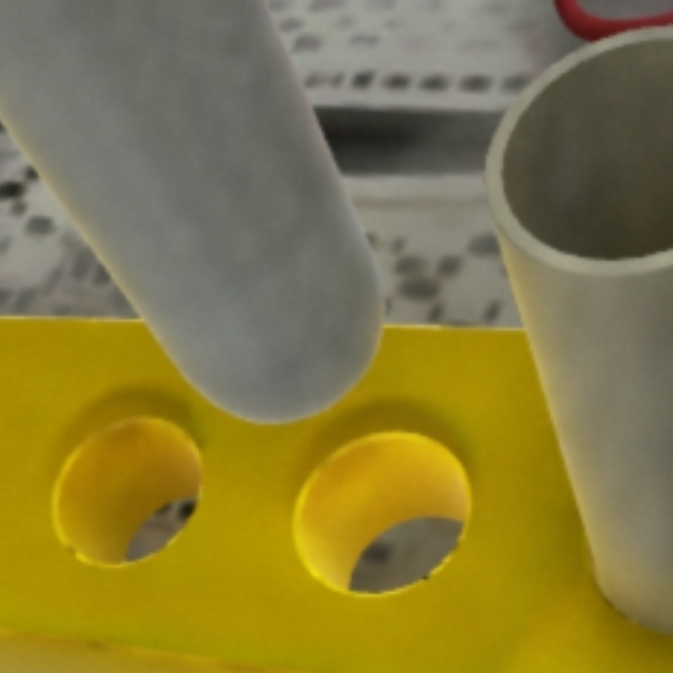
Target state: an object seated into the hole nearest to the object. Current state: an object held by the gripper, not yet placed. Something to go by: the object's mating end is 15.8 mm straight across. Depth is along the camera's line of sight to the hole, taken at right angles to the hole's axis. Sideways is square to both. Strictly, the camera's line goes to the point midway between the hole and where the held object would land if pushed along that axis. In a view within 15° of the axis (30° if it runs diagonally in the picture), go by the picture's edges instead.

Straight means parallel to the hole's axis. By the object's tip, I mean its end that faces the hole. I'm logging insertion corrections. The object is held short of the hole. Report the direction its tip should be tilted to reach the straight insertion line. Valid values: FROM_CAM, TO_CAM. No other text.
FROM_CAM
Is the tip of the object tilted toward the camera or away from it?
toward
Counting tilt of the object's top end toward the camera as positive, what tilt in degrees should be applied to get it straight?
2°
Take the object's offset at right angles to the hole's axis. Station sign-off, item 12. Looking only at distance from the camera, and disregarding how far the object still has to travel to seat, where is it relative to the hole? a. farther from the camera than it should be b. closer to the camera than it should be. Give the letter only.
b
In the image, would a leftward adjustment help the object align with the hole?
Yes
